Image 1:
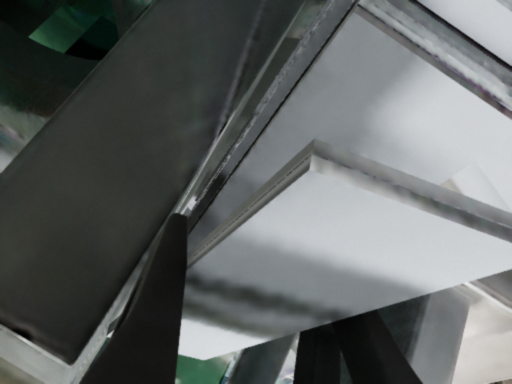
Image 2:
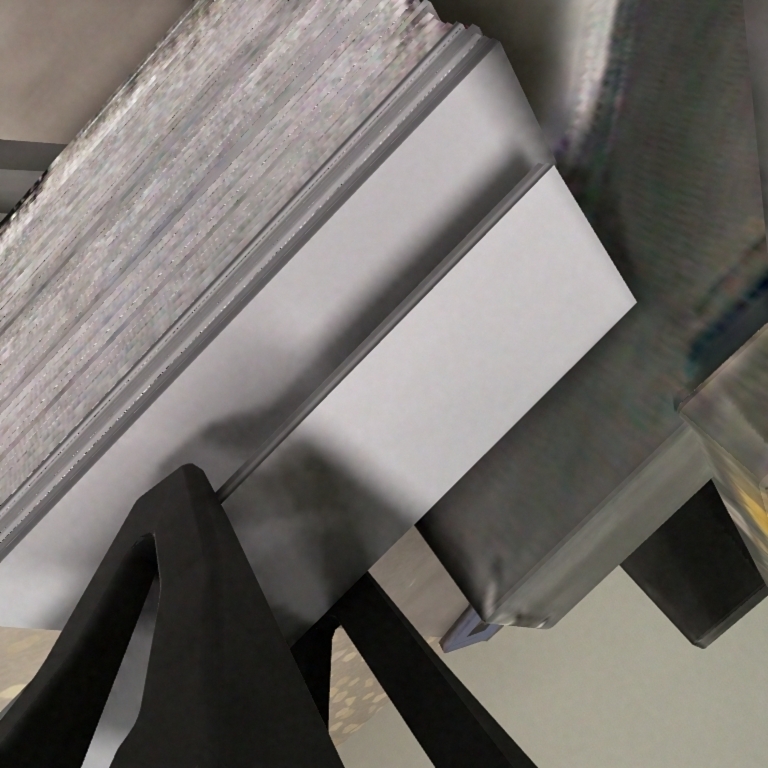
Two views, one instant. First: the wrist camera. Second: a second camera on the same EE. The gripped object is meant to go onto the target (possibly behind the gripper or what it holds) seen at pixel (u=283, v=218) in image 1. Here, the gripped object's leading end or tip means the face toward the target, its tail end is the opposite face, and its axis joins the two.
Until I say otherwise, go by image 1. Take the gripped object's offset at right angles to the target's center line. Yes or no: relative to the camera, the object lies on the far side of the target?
No
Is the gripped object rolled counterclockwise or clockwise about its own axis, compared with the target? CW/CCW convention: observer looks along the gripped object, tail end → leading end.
clockwise
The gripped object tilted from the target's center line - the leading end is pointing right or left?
left
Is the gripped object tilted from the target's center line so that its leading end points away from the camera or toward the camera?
toward
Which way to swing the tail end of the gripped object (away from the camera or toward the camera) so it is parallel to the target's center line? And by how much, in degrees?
toward, 7 deg
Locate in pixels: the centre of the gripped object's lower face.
(232, 297)
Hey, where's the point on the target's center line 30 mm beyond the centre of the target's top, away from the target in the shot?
(236, 313)
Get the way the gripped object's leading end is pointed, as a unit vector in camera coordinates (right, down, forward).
[0.17, -0.89, 0.43]
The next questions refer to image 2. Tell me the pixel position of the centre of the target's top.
(232, 417)
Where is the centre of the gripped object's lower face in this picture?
(292, 528)
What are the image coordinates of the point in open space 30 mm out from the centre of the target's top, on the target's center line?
(296, 525)
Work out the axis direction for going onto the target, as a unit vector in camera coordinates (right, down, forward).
[-0.51, -0.63, 0.58]
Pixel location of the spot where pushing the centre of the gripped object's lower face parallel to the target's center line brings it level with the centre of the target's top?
(235, 428)
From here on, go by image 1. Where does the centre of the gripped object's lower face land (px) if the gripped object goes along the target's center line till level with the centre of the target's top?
(277, 210)
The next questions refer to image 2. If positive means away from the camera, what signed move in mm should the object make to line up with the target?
-3.5 mm
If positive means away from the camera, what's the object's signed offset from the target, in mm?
+3.5 mm
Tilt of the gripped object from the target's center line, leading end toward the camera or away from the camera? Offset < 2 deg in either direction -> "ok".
away
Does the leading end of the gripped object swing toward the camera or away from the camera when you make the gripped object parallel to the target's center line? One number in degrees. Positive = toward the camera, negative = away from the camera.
17
